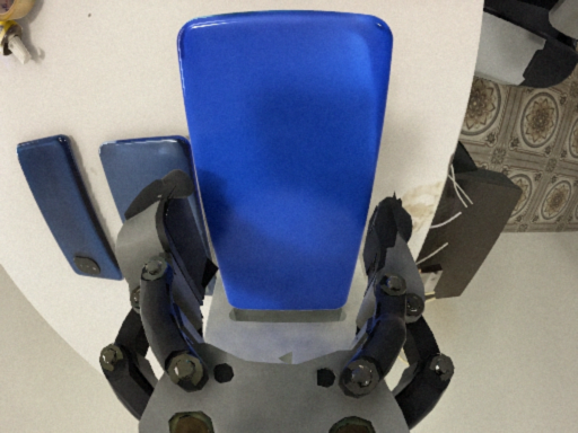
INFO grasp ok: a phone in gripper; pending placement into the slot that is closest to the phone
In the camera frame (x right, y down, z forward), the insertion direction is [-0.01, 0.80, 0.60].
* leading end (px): [287, 307]
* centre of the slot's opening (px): [287, 315]
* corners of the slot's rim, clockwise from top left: [230, 306], [345, 307], [347, 321], [228, 320]
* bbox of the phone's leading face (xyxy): [235, 302, 339, 310]
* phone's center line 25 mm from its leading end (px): [286, 284]
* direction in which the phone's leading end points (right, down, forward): [0.00, 0.79, 0.62]
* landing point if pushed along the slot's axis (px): [287, 313]

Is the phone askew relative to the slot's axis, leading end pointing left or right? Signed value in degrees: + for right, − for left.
+1

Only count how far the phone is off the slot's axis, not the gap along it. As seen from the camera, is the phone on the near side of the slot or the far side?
far

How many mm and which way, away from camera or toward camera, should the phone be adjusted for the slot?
1.6 mm toward the camera.

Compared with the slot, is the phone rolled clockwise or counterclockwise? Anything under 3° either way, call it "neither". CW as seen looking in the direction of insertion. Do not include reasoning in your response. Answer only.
neither

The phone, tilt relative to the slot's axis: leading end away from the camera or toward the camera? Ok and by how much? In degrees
1° away

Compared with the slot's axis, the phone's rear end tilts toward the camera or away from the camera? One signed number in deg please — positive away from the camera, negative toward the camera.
-1
